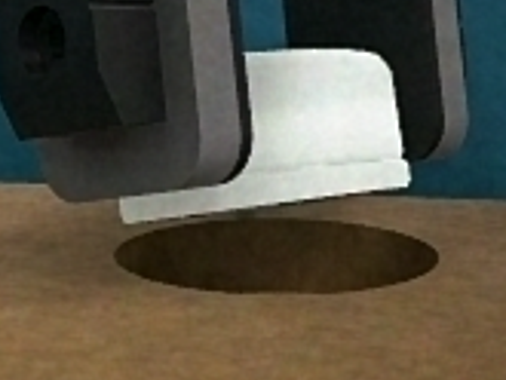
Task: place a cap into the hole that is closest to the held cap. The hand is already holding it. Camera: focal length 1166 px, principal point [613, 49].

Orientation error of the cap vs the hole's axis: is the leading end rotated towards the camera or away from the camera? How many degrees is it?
Towards, 11°
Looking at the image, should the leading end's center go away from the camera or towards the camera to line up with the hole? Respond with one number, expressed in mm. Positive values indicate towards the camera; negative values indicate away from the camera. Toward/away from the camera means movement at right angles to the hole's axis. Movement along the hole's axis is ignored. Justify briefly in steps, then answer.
Leading end at [272, 209], hole at [282, 251]
Gap along the axis ≈ 5.4 mm
Pushed straight in, it lands at [269, 256]
Its miss has a component of 5.2 px towards the camera
Scale that way ≈ 2.16 px/mm
Offset = 5.2 / 2.16 = 2.4 mm
Final answer: -2.4
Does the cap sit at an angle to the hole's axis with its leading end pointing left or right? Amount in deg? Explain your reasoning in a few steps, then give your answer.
Leading end at [272, 209]
10 mm back along its center line: [261, 121]
If it were straight, that would be at [277, 120]
The difference has a component of 16.2 px left
At about 9.29 px/mm, that's 16.2 / 9.29 = 1.7 mm
Its tail end leans asin(1.7 / 10) = 10° that way, so its leading end points right
Final answer: Right, 10°
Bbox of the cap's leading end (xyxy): [123, 189, 411, 231]
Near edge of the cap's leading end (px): [265, 211]
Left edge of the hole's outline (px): [113, 249]
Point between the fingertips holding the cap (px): [275, 115]
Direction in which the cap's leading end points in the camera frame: [0.14, 0.99, -0.09]
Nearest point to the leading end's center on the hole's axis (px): [285, 205]
